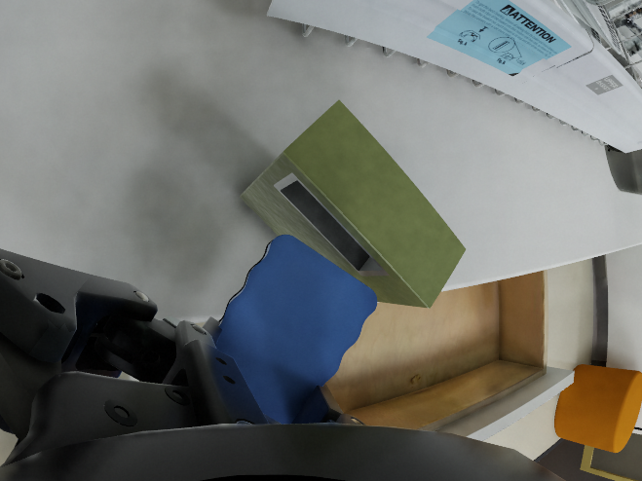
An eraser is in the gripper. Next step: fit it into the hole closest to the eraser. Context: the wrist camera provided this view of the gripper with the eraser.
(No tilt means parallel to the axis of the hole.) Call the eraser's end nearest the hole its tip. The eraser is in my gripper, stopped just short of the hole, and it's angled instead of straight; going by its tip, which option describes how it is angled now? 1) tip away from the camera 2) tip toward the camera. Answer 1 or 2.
2

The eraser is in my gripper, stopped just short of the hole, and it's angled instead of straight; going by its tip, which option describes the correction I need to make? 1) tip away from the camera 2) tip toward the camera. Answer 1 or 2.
1

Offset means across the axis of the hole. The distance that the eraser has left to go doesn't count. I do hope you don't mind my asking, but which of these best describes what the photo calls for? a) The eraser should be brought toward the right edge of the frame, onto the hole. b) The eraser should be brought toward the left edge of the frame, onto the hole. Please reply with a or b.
b

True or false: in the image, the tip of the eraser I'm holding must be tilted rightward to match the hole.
True

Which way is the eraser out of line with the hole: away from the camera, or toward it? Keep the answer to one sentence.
It is out of line away from the camera.

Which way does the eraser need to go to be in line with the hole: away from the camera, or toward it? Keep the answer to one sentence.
It needs to go toward the camera.
